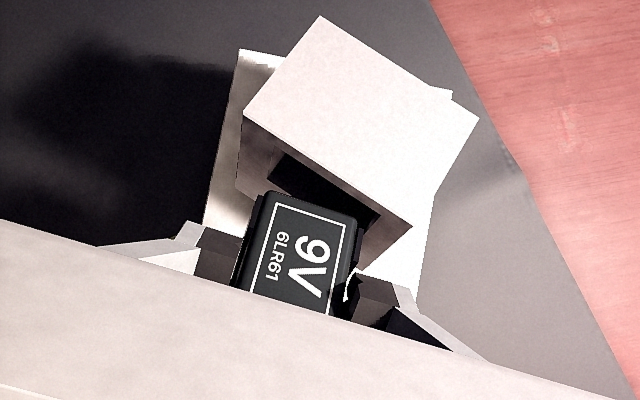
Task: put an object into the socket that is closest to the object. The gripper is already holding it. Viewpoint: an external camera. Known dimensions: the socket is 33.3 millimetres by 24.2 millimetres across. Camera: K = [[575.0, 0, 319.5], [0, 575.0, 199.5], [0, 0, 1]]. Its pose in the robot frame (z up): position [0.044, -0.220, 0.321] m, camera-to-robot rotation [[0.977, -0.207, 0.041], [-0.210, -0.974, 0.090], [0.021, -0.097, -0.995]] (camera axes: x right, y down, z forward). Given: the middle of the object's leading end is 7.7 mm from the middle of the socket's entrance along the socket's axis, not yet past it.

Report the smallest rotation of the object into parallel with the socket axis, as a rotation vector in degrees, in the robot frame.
[7, -14, -17]

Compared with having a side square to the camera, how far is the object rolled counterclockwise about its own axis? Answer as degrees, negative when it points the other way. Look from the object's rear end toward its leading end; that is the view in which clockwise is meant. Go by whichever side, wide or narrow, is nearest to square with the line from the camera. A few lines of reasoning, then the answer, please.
Across its leading end, its midline runs from (255, 201) to (354, 233)
Square to the camera, that would run from (254, 204) to (355, 230)
So it's rolled about 7° clockwise
Answer: -7

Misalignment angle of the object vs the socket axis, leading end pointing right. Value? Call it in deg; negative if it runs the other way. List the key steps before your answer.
Leading end at (305, 217)
20 mm back along its center line: (289, 280)
If it were straight, that would be at (264, 277)
The difference has a component of 22.2 px right
At about 3.87 px/mm, that's 22.2 / 3.87 = 5.7 mm
Its rear end leans asin(5.7 / 20) = 17° that way, so its leading end points left
Answer: -17

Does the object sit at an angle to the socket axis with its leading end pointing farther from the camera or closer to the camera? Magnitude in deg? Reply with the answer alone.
16° farther

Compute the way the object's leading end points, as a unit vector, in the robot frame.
[0.37, 0.78, -0.50]
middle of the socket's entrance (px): (319, 195)
